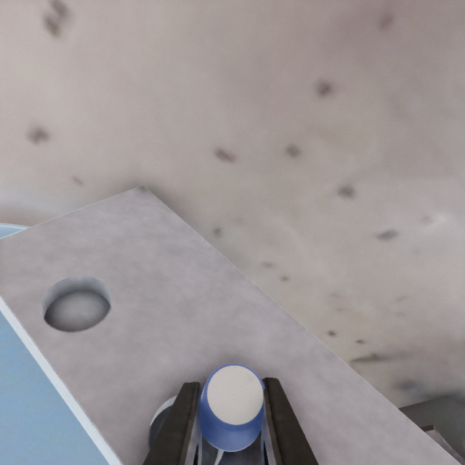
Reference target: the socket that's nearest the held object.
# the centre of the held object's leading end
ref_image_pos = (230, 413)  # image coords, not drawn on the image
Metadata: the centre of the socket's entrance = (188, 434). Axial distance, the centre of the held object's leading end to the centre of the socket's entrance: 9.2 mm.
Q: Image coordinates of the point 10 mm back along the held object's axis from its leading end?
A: (233, 400)
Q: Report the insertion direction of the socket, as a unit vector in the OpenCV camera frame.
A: [-0.26, 0.69, 0.67]
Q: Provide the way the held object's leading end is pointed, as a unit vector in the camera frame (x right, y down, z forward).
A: [-0.09, 0.72, 0.69]
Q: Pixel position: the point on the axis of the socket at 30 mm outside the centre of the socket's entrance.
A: (209, 400)
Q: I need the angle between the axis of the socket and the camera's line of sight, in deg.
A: 16°
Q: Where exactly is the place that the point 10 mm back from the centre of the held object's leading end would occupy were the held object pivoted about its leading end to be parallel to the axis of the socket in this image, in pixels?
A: (239, 401)
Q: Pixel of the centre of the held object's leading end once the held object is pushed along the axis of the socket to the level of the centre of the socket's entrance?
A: (222, 422)
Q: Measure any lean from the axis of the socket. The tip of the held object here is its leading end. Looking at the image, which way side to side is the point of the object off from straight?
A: Right
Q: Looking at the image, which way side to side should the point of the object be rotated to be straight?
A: Left
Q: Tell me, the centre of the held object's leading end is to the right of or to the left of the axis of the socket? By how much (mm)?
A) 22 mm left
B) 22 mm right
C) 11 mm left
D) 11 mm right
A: D
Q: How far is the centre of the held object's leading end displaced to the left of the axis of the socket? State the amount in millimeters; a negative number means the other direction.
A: -11
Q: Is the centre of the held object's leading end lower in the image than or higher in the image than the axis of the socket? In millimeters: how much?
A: Higher, 4 mm
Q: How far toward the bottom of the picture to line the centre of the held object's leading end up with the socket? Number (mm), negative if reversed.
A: 4
